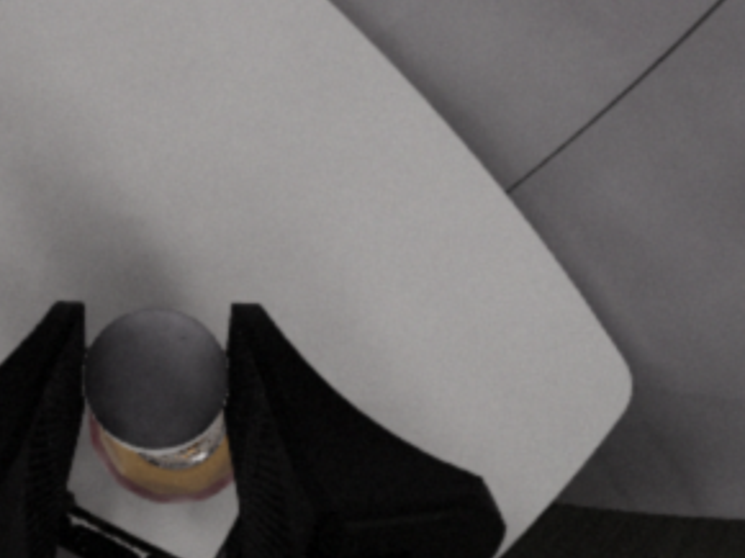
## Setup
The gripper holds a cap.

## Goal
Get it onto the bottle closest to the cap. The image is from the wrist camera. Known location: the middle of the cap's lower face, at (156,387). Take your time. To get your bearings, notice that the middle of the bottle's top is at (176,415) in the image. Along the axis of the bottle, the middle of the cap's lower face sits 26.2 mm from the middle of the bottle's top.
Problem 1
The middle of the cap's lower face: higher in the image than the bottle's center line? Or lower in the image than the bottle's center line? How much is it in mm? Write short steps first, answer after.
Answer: Bottom at (156,387), bottle at (176,415)
Gap along the axis ≈ 26.2 mm
Pushed straight on, it lands at (159,393)
Its miss has a component of 22.0 px up in the image
Scale that way ≈ 3.7 px/mm
Offset = 22.0 / 3.7 = 5.9 mm
Answer: Higher, 5.9 mm

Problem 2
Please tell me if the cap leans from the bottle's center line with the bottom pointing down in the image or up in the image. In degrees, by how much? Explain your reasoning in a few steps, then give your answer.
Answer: Bottom at (156,387)
10 mm back along its center line: (155,378)
If it were straight, that would be at (155,384)
The difference has a component of 6.5 px up in the image
At about 4.8 px/mm, that's 6.5 / 4.8 = 1.4 mm
Its top leans asin(1.4 / 10) = 8° that way, so its bottom points down in the image
Answer: Down, 8°

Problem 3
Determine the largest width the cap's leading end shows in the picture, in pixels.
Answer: 135 px

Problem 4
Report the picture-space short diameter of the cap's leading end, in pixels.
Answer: 130 px

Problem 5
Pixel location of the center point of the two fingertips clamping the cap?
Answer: (157,339)

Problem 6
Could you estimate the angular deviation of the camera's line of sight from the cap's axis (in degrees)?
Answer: 12°

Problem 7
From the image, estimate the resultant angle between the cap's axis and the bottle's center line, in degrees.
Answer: 8°
